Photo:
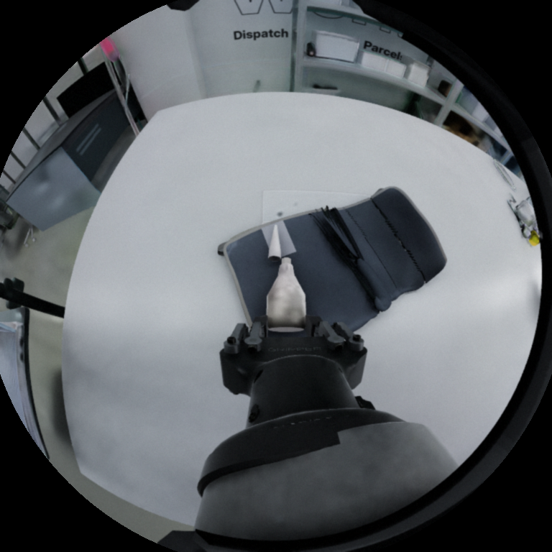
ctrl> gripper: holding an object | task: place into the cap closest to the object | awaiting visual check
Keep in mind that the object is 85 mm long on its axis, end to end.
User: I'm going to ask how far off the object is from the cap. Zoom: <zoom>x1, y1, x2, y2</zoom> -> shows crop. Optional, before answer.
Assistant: <zoom>230, 230, 330, 330</zoom>
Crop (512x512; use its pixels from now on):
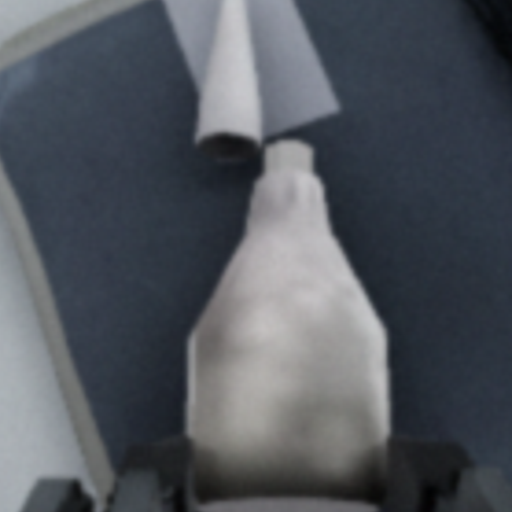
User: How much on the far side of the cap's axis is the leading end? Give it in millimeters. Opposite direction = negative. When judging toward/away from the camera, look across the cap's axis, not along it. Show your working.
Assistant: Leading end at [288, 151], cap at [228, 147]
Gap along the axis ≈ 1.3 mm
Pushed straight in, it lands at [288, 146]
Its miss has a component of 1.4 px toward the camera
Scale that way ≈ 1.91 px/mm
Offset = 1.4 / 1.91 = 0.7 mm
=> -0.7
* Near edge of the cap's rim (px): [228, 134]
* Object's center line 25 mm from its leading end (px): [288, 248]
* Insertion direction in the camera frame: [0.03, -0.92, 0.38]
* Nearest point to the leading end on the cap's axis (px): [228, 152]
